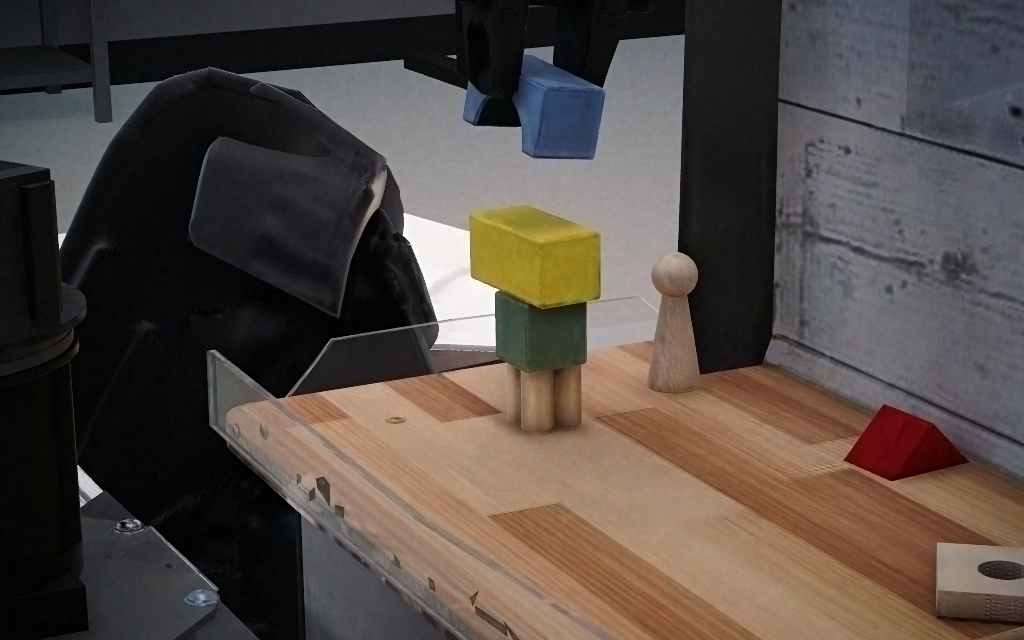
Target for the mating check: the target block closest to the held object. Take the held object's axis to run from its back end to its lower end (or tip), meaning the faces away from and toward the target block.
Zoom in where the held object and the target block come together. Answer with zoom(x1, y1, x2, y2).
zoom(420, 70, 660, 310)
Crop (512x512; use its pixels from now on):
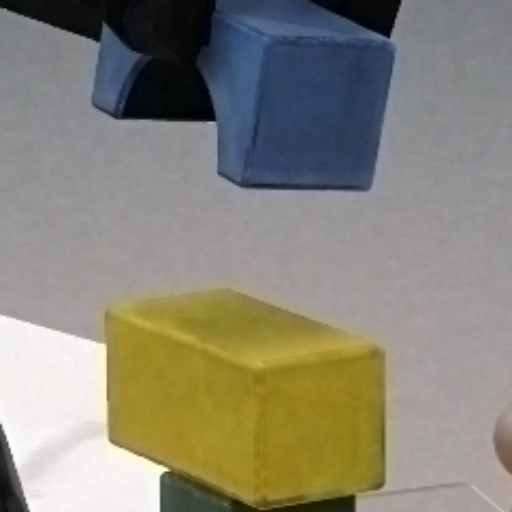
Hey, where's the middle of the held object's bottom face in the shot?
(228, 149)
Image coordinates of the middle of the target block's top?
(242, 323)
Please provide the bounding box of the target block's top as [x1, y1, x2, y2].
[101, 285, 389, 364]
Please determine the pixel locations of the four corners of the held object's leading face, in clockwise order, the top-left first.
(87, 106), (214, 110), (373, 193), (242, 190)
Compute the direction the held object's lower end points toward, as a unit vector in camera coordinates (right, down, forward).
[-0.16, 0.94, 0.30]
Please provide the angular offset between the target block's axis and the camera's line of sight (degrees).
76.7°
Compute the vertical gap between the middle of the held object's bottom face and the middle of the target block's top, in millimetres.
32.7 mm
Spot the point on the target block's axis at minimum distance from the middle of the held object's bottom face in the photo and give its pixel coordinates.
(240, 156)
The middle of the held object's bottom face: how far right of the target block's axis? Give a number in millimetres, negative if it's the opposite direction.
-2.3
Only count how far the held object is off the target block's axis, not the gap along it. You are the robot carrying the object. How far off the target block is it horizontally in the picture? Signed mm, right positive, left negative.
-2.3 mm
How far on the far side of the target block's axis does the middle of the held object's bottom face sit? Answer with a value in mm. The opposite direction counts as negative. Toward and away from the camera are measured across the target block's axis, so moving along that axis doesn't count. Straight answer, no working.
7.3
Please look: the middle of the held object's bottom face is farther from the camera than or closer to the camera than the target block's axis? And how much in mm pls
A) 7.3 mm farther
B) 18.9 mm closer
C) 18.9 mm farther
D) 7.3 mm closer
A
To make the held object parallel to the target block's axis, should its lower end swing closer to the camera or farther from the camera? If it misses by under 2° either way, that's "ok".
ok
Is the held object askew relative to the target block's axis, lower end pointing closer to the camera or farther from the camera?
farther
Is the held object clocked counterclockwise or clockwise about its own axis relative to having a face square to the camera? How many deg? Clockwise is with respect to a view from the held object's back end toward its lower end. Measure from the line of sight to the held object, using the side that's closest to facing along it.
counterclockwise, 32.6°
